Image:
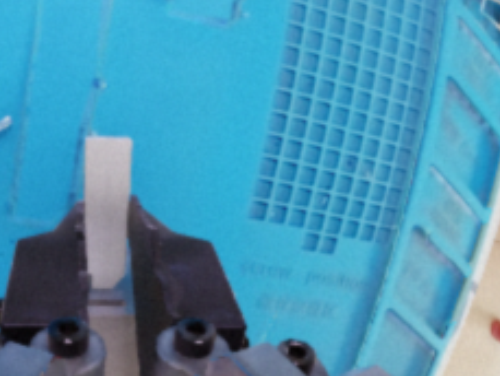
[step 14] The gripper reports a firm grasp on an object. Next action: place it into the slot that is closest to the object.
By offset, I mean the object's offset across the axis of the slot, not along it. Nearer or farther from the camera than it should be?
farther
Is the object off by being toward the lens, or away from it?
Away from the lens, 7 mm.
